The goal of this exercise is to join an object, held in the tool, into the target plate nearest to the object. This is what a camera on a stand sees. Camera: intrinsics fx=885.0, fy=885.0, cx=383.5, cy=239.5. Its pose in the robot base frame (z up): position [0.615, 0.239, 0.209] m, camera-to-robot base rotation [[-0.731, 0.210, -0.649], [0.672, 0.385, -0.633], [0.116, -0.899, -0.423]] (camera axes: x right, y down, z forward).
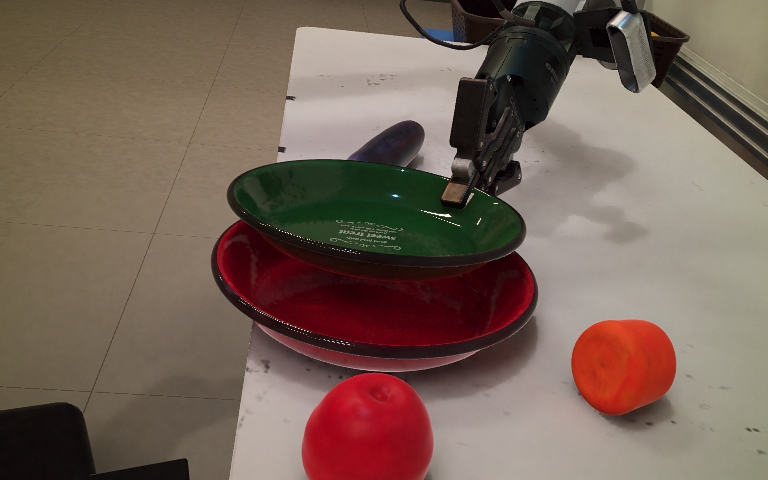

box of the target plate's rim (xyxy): [223, 200, 528, 344]
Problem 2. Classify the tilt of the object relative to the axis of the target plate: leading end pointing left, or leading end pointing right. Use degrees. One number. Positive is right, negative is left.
-1
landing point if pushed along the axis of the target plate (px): [371, 252]
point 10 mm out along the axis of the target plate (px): [378, 250]
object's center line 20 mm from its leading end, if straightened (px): [376, 216]
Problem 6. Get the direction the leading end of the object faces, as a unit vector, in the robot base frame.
[0.07, 0.05, -1.00]
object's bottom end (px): [373, 240]
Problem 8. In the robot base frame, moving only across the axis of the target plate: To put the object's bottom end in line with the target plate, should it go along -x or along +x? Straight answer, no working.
+x
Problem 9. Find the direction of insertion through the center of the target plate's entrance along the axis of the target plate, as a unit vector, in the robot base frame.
[0.00, 0.00, -1.00]
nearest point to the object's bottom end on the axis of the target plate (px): [378, 249]
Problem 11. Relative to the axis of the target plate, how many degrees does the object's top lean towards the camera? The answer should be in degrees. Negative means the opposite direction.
-5
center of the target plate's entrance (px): [377, 261]
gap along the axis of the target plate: 10.3 mm
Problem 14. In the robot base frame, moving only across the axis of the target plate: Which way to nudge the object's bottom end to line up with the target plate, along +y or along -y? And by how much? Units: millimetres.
14.3 mm +y
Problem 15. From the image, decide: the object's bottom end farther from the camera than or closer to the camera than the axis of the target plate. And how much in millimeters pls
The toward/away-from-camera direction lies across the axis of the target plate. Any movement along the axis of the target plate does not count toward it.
15.4 mm farther
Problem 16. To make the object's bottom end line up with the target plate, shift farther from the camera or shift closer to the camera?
closer
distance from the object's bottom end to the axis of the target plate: 16.2 mm
